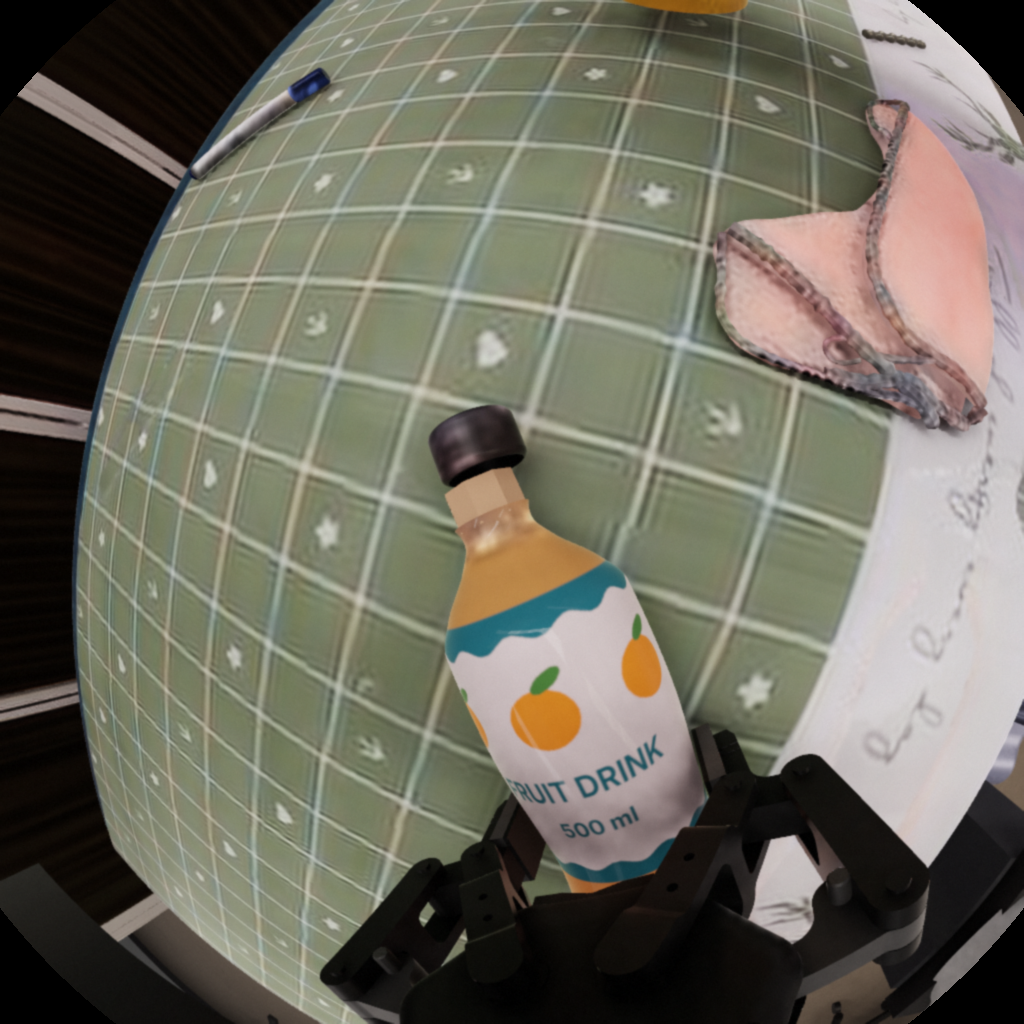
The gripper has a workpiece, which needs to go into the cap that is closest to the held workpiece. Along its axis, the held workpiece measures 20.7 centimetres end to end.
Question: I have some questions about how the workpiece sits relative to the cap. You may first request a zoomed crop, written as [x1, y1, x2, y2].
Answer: [350, 450, 640, 740]
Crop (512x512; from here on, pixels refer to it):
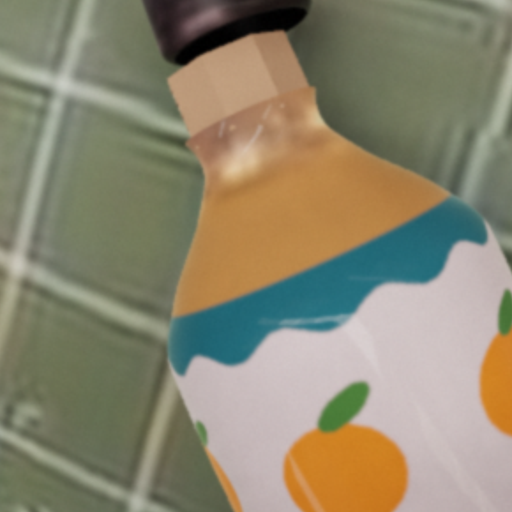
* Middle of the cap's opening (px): (241, 36)
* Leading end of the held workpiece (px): (225, 59)
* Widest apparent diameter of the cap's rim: 141 px
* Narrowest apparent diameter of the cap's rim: 31 px
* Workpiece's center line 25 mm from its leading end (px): (279, 183)
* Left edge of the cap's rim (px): (174, 62)
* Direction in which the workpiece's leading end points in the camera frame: [-0.40, -0.91, 0.12]
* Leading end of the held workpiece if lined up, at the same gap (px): (246, 49)
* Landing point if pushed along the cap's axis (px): (220, 46)
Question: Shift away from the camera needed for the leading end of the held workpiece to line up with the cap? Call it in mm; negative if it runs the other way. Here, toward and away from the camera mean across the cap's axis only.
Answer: -1.9
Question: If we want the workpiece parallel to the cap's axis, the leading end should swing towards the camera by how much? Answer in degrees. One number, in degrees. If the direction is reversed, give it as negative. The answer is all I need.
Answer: 1
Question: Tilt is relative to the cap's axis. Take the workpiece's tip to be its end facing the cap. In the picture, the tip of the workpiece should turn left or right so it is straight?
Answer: right
